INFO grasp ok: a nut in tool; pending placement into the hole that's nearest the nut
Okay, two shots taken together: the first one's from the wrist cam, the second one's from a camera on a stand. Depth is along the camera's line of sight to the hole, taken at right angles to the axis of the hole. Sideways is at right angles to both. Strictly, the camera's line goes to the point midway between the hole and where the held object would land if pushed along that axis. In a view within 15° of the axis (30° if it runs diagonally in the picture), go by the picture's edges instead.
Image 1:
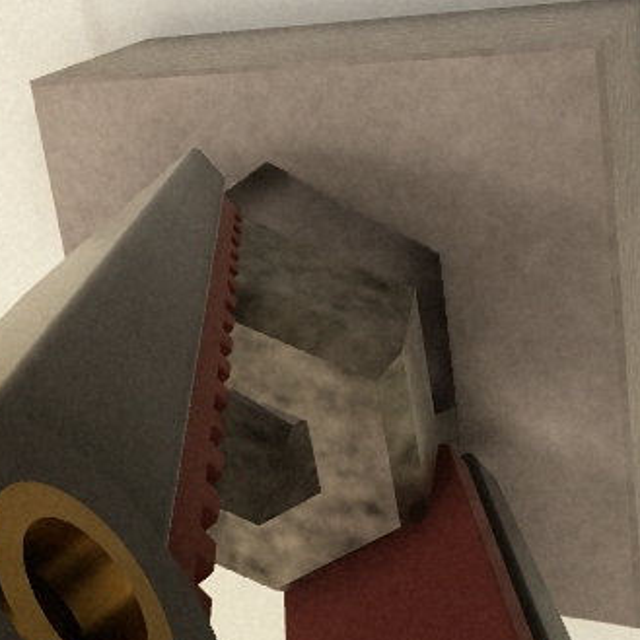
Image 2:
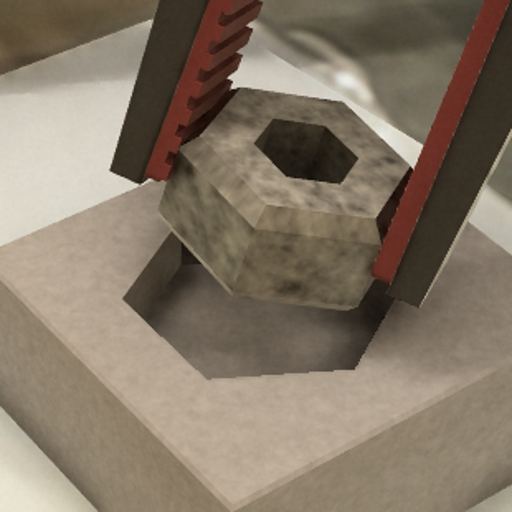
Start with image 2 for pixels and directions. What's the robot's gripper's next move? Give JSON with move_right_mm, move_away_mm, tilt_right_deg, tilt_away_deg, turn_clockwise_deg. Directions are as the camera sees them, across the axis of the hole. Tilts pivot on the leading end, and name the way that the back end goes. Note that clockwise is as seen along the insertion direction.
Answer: {"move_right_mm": -1.1, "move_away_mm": -2.0, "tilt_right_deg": -13, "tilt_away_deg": -2, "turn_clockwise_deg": 0}
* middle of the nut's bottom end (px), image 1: (279, 363)
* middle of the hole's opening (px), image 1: (292, 337)
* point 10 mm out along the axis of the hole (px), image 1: (253, 378)
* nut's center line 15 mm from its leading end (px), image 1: (244, 454)
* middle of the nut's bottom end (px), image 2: (275, 237)
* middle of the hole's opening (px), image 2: (264, 289)
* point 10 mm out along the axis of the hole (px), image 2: (267, 235)
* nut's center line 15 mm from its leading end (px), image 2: (305, 153)
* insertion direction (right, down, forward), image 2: [-0.02, 0.79, 0.61]
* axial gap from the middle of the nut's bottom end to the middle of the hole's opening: 7.9 mm
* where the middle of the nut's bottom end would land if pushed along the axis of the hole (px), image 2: (273, 280)
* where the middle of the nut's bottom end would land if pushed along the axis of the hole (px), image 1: (310, 331)
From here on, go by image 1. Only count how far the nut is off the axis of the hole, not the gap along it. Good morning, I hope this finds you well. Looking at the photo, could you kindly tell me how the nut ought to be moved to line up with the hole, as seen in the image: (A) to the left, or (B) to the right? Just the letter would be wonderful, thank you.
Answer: A
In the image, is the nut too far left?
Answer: No
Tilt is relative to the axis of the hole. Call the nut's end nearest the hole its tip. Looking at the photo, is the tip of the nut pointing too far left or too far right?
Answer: It's pointing too far left.
